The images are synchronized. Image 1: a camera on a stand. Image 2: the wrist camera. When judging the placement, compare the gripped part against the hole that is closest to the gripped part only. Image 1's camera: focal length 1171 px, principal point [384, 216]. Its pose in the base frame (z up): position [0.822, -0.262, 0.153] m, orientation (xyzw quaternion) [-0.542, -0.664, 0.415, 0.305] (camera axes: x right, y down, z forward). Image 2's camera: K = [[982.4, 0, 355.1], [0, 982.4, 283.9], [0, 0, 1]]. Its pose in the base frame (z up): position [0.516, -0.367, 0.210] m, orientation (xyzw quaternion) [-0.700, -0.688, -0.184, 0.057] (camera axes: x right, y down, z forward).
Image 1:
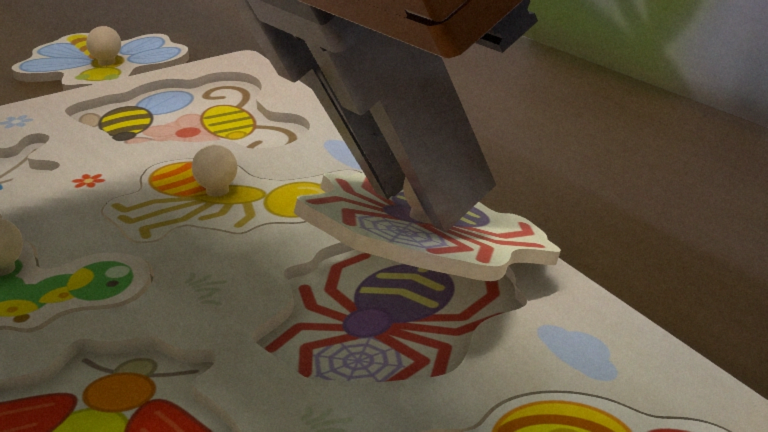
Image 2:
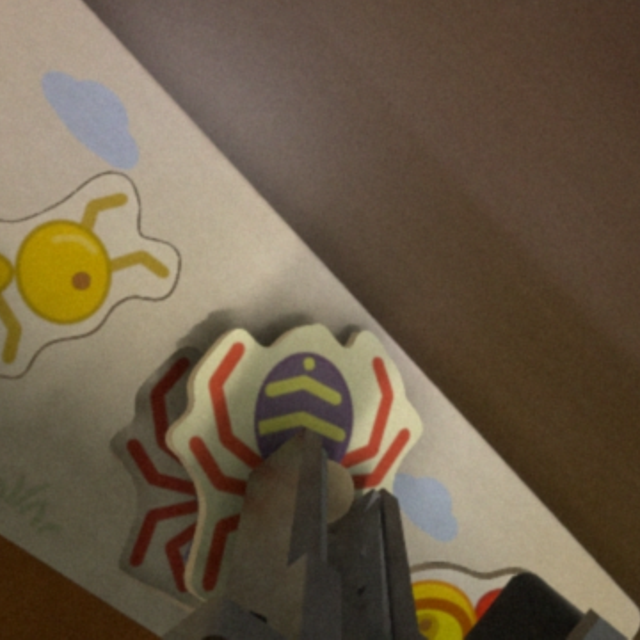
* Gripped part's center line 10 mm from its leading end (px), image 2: [323, 469]
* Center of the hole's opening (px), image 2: [245, 476]
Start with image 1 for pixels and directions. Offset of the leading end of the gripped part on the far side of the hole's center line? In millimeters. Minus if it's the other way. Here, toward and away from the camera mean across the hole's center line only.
5.0
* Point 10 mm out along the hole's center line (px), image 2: [256, 492]
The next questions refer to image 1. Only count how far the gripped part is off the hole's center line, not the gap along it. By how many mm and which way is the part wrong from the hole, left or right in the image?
9.0 mm right
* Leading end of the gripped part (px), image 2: [299, 468]
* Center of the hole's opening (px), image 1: [391, 302]
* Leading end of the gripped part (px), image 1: [427, 230]
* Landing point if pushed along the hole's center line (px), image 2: [278, 443]
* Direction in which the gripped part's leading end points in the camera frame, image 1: [-0.25, 0.94, 0.25]
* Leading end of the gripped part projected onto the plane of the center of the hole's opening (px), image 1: [429, 290]
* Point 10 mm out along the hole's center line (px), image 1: [389, 265]
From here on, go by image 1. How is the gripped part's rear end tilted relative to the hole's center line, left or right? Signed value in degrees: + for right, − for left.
17.0
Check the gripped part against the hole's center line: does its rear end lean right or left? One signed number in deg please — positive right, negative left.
17.0
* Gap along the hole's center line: 16.1 mm
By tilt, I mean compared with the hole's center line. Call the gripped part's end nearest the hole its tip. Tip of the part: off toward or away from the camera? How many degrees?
Toward, 13.1°
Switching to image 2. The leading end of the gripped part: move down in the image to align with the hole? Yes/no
Yes
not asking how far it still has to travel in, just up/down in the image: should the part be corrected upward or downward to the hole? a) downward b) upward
a
